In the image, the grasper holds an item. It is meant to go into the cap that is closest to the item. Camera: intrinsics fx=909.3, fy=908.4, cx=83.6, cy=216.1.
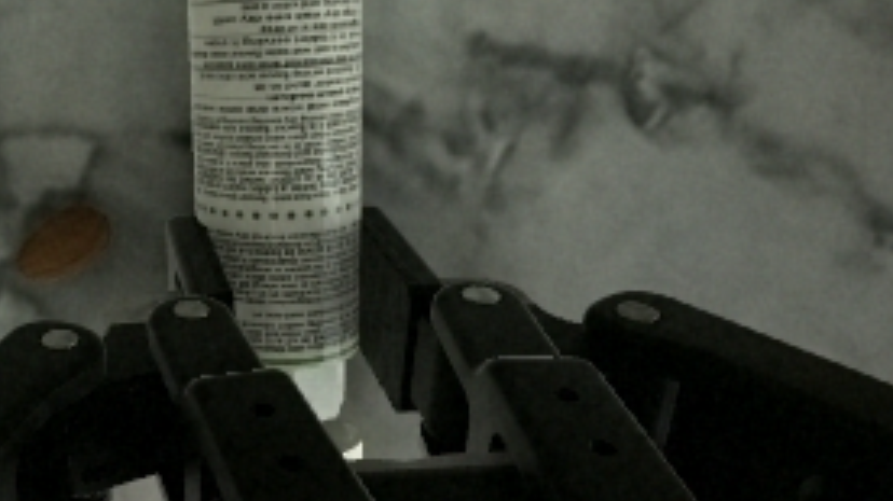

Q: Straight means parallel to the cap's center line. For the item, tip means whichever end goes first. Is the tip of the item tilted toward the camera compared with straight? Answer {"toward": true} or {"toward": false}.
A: {"toward": false}
